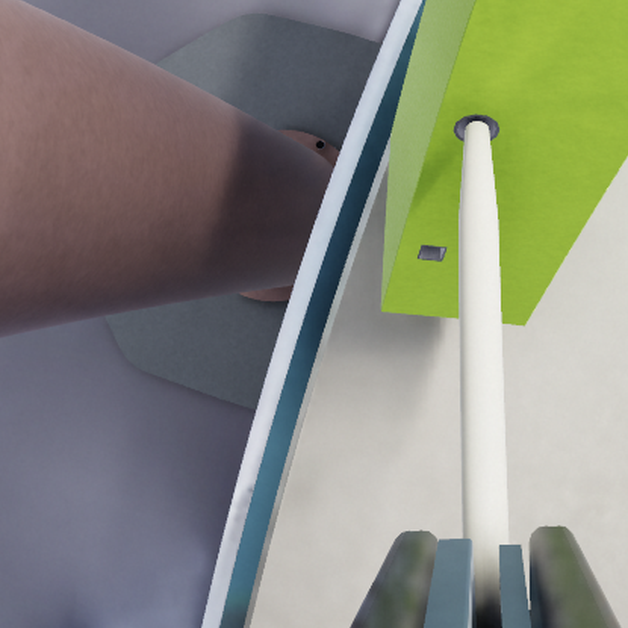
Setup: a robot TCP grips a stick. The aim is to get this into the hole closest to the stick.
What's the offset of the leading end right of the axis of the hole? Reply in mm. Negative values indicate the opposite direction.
+0.1
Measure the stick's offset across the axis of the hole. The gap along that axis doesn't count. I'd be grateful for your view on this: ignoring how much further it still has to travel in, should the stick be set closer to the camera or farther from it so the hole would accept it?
farther
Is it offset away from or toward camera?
Toward
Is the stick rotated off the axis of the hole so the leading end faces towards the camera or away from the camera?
away
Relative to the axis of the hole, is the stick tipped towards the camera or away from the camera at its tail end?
towards
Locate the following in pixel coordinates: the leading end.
(476, 128)
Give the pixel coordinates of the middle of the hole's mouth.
(476, 129)
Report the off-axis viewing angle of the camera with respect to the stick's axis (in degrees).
41°
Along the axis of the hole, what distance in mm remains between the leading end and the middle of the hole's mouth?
3.5 mm
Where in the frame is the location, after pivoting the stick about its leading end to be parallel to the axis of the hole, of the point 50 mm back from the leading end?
(480, 457)
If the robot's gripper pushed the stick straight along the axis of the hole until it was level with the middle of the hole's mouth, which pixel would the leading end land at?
(476, 110)
